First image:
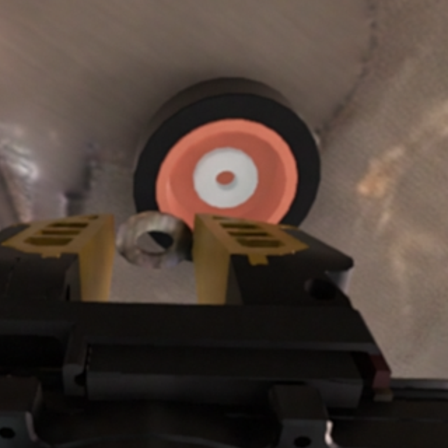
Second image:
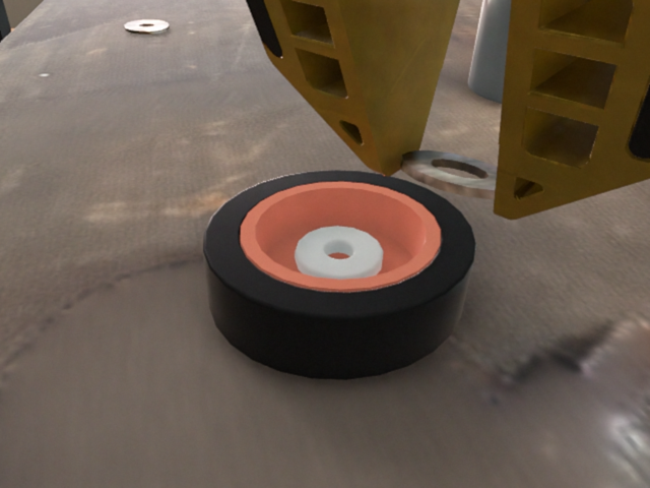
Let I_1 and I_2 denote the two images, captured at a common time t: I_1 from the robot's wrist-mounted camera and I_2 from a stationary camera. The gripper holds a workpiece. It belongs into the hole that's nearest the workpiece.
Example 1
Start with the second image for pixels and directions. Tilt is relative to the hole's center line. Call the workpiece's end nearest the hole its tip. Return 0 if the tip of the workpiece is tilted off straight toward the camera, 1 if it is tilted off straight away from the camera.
0

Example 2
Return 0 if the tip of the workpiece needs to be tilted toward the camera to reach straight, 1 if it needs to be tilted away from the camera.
1

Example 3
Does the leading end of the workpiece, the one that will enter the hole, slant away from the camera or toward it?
toward

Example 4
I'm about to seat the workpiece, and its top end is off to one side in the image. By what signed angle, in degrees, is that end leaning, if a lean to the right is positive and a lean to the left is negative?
6.0°

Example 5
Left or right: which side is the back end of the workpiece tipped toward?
Right

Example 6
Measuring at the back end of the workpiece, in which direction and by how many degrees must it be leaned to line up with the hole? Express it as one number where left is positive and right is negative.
+6.0°

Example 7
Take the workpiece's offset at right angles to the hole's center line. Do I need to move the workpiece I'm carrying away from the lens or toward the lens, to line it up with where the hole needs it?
I need to move it away from the lens.

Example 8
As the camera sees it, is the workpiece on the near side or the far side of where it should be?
the near side

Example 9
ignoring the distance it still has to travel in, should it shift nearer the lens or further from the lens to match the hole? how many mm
further from the lens, 5.9 mm

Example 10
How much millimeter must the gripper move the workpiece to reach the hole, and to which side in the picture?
26.4 mm to the left
